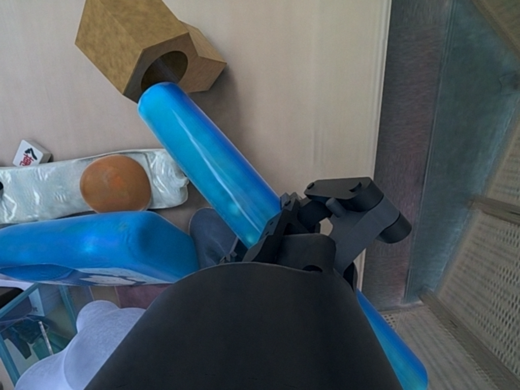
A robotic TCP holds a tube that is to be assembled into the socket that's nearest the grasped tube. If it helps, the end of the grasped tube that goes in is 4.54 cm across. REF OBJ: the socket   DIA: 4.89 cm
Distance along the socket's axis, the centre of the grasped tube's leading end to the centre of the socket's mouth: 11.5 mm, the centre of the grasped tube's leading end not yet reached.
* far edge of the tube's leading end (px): (172, 114)
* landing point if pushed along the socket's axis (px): (151, 92)
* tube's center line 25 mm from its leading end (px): (178, 122)

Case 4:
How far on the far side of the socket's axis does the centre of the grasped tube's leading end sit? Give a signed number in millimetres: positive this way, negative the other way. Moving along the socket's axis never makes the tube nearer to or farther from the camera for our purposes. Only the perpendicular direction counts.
4.8

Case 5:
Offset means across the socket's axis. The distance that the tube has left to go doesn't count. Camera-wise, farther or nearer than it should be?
Farther

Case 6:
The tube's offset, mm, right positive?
-19.0 mm

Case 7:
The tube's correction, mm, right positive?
19.0 mm
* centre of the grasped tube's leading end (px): (160, 102)
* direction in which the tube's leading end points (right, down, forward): [-0.65, -0.75, 0.12]
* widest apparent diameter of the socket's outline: 57 px
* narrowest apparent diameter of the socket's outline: 33 px

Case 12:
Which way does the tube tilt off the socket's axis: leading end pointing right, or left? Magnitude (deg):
1° right

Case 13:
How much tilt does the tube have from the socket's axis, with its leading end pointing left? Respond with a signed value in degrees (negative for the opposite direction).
-1
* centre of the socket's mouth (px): (165, 75)
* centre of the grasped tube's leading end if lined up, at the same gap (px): (175, 86)
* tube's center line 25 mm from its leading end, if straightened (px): (180, 124)

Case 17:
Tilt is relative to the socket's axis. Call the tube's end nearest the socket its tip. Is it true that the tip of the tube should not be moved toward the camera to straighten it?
No

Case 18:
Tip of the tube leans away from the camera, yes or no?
Yes
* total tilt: 14°
